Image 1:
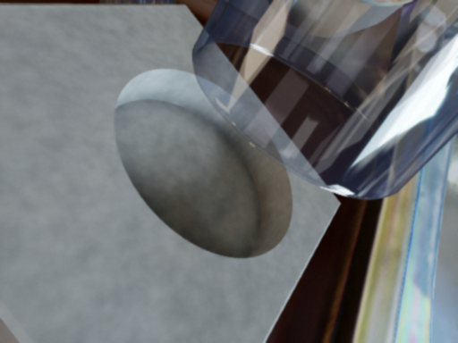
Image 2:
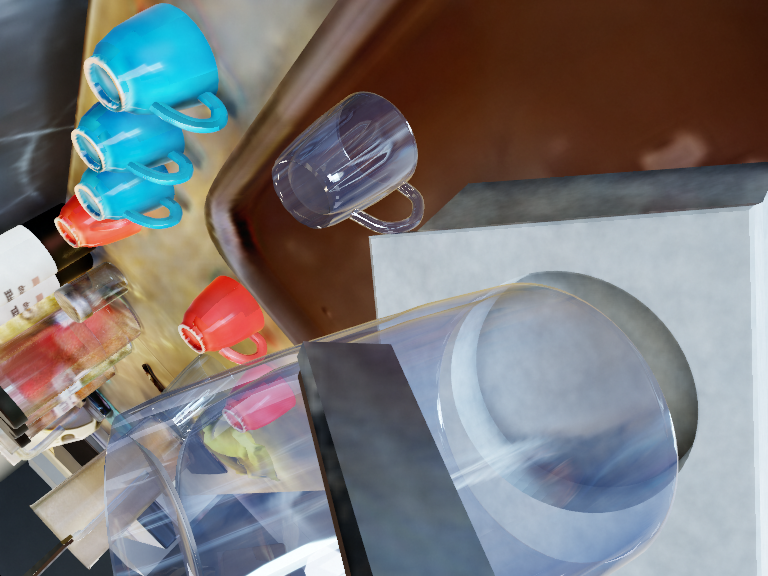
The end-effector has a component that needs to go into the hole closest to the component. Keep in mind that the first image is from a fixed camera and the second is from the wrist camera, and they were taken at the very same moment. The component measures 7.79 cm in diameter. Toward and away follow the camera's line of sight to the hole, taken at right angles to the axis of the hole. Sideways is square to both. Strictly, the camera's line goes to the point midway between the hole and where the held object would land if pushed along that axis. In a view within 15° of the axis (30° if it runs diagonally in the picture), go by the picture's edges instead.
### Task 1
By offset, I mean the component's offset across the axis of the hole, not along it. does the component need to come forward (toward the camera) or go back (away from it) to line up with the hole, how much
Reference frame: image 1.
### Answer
forward, 2.7 mm
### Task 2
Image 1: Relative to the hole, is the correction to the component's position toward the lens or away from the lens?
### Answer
Toward the lens
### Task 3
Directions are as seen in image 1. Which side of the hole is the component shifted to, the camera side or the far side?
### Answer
The far side, 2.7 mm.
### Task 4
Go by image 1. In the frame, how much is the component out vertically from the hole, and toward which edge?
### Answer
6.7 mm, toward the bottom edge
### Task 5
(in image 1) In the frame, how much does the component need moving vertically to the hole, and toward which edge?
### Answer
6.7 mm, toward the top edge
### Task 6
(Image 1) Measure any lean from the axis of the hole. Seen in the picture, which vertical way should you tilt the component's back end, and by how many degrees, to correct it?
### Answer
Down, 14°
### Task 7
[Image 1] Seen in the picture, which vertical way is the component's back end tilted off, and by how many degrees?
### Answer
Up, 14°
